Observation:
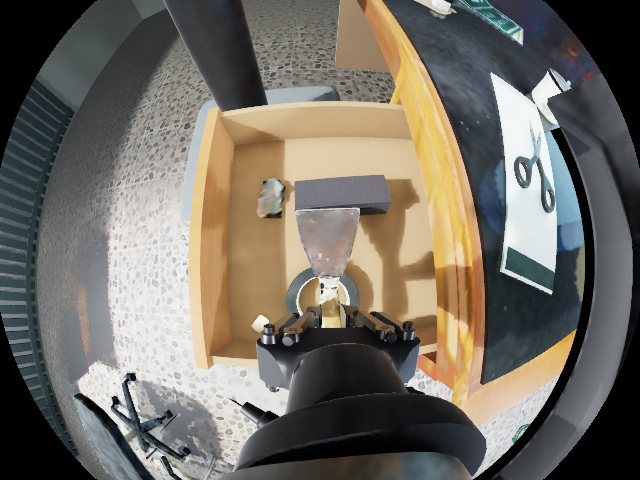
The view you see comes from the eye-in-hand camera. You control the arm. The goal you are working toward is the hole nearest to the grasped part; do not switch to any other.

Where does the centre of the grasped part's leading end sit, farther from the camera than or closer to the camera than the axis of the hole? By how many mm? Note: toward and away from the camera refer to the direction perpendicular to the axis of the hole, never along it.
Hard to tell from this view: somewhere between 31 mm closer and 21 mm closer. A closer look or another angle would help.
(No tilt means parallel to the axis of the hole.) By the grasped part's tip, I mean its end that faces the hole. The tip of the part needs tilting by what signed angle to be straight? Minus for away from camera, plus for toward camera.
-8°
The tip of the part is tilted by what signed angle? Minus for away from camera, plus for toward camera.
+8°
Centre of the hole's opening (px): (341,209)
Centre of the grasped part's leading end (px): (327,208)
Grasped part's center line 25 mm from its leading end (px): (328,229)
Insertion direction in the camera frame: [-0.07, -0.91, 0.40]
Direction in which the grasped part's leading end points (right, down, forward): [-0.03, -0.96, 0.26]
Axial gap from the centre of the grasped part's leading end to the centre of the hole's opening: 11 mm
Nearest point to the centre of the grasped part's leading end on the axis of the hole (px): (342,217)
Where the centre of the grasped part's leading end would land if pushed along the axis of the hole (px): (326,200)
